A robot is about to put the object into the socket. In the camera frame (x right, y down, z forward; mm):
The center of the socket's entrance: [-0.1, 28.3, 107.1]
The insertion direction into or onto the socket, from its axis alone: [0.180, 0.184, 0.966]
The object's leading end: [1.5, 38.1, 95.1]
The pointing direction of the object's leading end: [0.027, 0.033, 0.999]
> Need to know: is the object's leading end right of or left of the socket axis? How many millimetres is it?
right, 3.4 mm
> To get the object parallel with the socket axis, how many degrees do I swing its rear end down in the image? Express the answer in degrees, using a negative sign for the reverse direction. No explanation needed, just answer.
-9
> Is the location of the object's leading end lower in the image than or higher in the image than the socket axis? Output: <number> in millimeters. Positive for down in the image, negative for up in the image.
12.0
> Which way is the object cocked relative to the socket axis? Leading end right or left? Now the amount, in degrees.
left, 9°
